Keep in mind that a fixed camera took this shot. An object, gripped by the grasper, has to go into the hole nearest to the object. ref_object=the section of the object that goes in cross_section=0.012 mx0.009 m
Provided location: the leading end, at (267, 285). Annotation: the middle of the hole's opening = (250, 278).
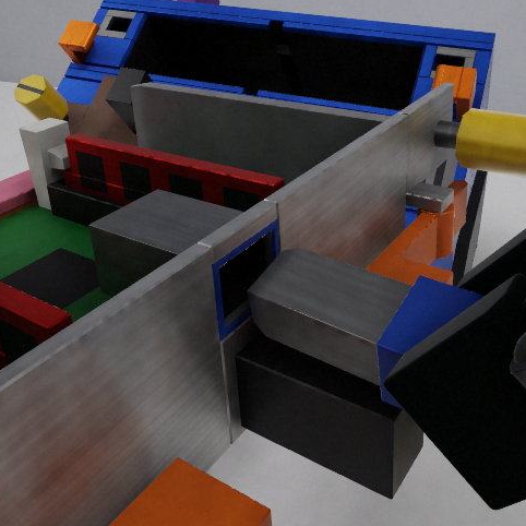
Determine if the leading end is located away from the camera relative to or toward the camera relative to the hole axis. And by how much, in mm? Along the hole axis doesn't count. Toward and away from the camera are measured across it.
Away, 0.4 mm
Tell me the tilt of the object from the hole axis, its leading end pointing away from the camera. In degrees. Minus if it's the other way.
-1
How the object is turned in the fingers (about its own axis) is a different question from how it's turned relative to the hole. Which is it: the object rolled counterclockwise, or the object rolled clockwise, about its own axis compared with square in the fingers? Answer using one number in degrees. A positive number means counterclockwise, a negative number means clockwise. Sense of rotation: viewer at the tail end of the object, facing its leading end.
14
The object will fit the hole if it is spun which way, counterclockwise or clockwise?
clockwise
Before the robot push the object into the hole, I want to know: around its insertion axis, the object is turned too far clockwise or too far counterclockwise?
Too far counterclockwise
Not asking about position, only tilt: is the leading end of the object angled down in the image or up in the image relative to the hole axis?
Up
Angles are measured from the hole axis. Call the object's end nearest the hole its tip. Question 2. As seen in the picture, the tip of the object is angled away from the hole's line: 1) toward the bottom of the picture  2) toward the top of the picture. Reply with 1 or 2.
2
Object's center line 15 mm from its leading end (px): (350, 317)
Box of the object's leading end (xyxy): [243, 245, 289, 326]
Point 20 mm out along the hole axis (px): (360, 315)
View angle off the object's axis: 60°
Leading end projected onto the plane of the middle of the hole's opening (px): (251, 280)
